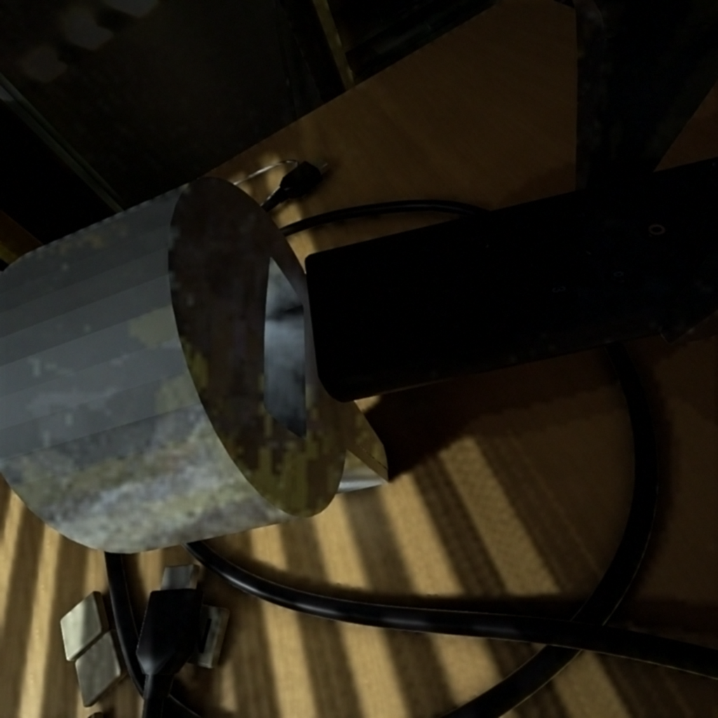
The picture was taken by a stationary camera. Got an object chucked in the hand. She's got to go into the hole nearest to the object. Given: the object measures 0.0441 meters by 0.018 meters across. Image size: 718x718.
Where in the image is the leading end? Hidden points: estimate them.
(317, 328)
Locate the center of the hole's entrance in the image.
(286, 344)
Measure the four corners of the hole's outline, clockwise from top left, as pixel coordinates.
(268, 252), (303, 302), (306, 446), (261, 406)
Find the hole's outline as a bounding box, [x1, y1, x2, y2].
[261, 252, 306, 446]
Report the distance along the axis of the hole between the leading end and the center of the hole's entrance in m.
0.0037 m
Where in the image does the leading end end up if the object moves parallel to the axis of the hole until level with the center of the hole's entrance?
(305, 332)
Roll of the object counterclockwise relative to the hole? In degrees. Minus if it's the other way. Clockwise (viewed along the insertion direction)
5
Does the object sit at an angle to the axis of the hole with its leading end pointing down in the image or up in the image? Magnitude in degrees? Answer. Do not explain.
Up, 5°
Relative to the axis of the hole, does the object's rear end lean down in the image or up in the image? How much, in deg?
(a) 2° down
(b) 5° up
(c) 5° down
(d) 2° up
c
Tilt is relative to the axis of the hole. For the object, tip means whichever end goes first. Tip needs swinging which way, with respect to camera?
Away from the camera.
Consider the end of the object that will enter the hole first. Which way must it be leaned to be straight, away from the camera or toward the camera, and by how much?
Away from the camera, 9°
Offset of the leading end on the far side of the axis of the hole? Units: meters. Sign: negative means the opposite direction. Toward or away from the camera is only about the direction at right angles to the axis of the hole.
0.0169
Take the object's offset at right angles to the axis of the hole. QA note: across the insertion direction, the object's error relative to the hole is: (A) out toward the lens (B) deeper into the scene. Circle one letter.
B
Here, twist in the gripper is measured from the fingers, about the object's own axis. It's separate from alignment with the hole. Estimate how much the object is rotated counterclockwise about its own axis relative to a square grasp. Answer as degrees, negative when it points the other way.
5
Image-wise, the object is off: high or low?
High
